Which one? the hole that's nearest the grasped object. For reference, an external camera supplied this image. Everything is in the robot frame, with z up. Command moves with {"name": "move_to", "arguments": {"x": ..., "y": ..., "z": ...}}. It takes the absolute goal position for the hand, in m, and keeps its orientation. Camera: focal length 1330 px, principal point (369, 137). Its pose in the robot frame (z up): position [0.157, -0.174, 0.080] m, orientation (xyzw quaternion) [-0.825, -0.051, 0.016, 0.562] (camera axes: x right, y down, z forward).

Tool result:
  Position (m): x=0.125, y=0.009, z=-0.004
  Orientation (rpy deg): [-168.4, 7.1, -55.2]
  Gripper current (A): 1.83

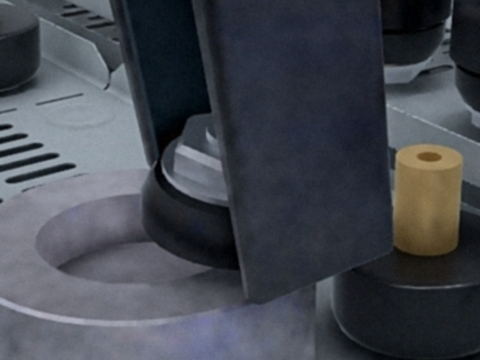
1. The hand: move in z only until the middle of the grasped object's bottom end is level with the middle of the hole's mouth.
{"name": "move_to", "arguments": {"x": 0.125, "y": 0.009, "z": -0.009}}
